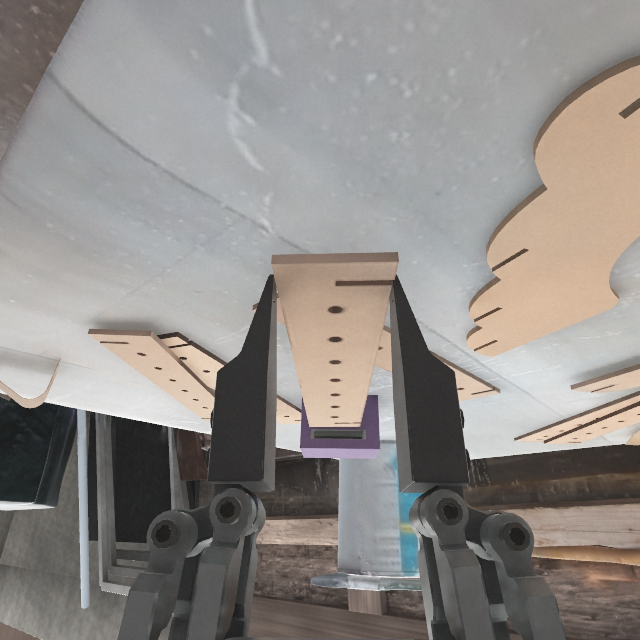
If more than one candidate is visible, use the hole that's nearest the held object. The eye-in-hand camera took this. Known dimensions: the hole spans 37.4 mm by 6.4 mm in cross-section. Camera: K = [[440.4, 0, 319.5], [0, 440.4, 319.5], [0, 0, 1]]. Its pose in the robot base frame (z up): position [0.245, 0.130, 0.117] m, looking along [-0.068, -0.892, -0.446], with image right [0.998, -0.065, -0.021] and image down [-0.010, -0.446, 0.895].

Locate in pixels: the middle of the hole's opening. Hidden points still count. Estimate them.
(338, 434)
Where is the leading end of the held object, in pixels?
(334, 424)
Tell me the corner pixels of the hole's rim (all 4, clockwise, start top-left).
(313, 429), (363, 430), (363, 439), (312, 438)
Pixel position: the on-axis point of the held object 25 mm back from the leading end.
(334, 415)
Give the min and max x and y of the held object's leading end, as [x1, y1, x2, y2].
[309, 422, 360, 427]
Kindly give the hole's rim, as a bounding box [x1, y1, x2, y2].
[312, 429, 363, 439]
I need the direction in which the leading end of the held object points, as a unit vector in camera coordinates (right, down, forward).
[0.03, 0.44, 0.90]
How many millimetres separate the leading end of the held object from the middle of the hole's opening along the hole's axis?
Unclear from nearly end-on: roughly 3 to 38 mm. A look from the side would help.
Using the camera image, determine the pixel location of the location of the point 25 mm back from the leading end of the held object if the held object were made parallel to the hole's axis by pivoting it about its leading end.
(334, 415)
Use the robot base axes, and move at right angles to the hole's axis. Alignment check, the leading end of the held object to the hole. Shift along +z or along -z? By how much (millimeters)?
-z, 0.5 mm
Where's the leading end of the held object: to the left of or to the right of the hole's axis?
left
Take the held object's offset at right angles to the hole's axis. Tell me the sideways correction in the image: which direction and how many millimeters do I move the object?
Right, 2.4 mm
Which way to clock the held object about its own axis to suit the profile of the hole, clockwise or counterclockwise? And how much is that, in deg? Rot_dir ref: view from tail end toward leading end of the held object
clockwise, 1 deg
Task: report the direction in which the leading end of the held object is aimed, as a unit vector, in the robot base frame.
[-0.04, -1.00, -0.01]
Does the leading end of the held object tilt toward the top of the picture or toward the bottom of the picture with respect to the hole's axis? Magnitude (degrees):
up, 1 deg
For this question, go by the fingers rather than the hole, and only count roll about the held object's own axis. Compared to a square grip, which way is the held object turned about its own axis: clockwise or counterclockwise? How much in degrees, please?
counterclockwise, 1 deg
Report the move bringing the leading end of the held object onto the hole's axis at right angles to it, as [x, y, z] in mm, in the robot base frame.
[2.4, -0.1, -0.5]
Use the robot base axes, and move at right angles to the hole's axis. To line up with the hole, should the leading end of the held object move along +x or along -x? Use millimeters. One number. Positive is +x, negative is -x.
2.4
